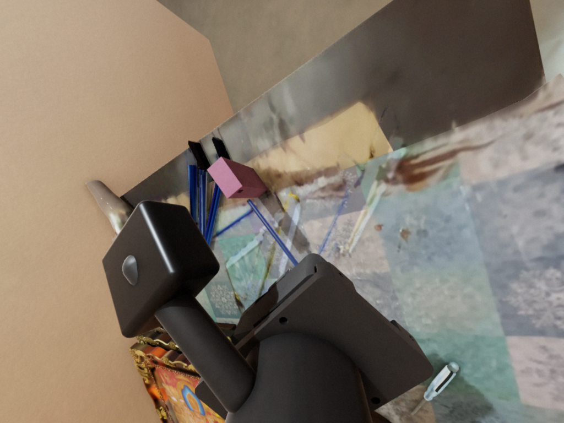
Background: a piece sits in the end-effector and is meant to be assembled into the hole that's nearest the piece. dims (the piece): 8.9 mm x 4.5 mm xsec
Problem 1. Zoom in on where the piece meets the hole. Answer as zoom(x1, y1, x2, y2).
zoom(200, 150, 300, 250)
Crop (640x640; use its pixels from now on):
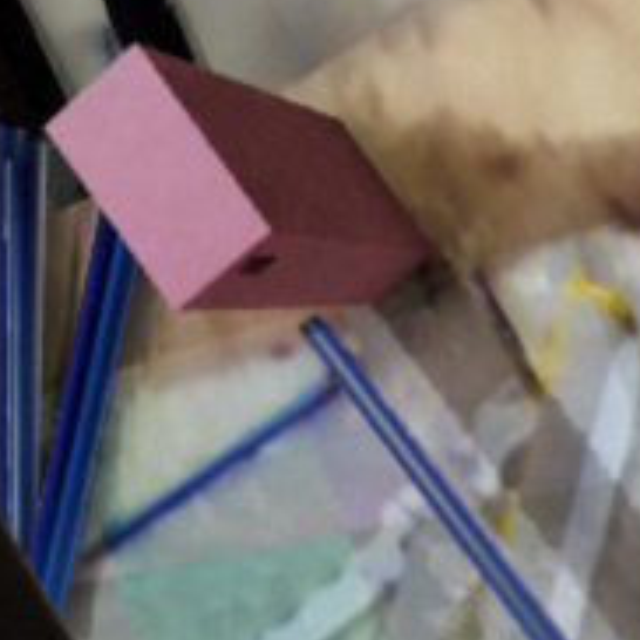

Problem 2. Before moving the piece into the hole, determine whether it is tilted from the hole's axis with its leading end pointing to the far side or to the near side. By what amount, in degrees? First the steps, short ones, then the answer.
If it were straight, the piece would be seen about 78° from end-on
It's seen about 55° from end-on
Its rear end leans 78 - 55 = 23° to the near side, so its leading end points to the far side
So: far side, 23°
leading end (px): (315, 329)
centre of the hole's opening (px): (256, 265)
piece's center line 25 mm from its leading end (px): (382, 418)
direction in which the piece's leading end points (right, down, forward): [-0.57, -0.69, 0.45]
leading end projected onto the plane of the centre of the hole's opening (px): (272, 268)
